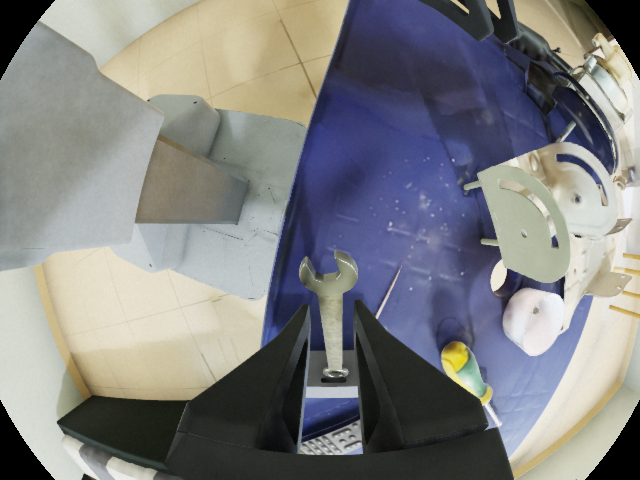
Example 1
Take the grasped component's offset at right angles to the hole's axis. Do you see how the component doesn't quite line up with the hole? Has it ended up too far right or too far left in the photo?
It's ended up too far right.
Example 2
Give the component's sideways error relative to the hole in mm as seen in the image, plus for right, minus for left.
+1.8 mm
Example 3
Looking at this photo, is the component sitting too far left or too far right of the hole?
It's sitting too far right.
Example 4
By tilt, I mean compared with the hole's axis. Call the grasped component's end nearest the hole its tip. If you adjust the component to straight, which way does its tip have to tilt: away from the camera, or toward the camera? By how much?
Toward the camera, 9.5 degrees
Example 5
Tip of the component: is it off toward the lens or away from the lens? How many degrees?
Away from the lens, 9.5°
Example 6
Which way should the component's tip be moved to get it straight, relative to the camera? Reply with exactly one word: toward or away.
toward
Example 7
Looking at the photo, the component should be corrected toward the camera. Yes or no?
Yes
